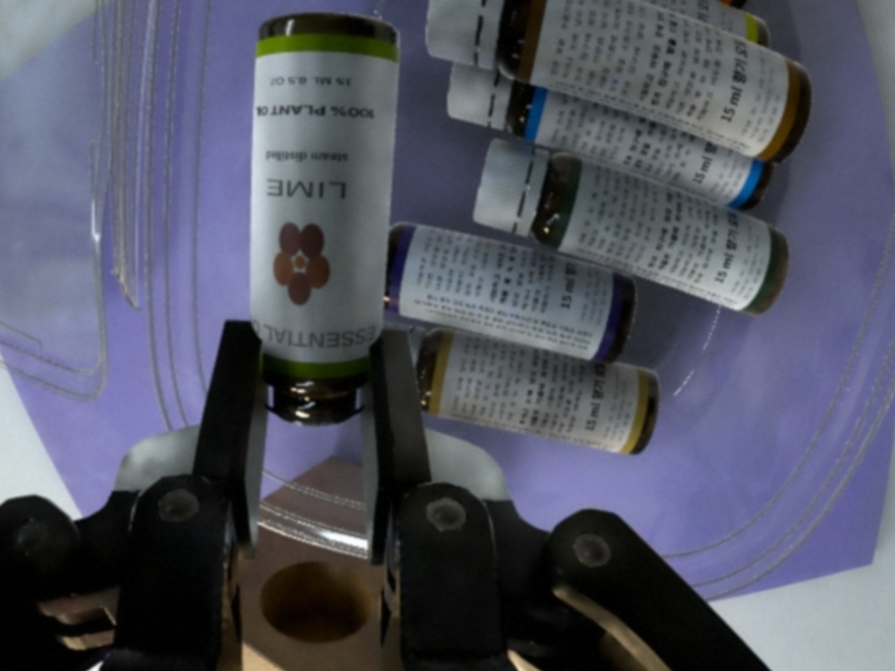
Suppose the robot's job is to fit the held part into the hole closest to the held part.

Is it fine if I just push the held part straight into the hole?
Not yet. Shift the held part 1.6 mm to the right. Then slide it straight in.

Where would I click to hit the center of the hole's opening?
[316, 599]

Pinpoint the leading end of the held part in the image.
[314, 407]

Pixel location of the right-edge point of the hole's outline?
[373, 600]

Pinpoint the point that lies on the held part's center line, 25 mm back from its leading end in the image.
[317, 279]

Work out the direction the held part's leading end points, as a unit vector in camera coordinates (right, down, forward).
[-0.05, 0.91, 0.40]

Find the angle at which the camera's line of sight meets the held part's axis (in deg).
64 deg

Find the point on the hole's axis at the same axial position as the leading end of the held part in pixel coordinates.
[322, 409]

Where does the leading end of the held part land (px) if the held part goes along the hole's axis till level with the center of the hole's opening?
[310, 597]

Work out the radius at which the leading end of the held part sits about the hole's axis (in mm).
1.7 mm
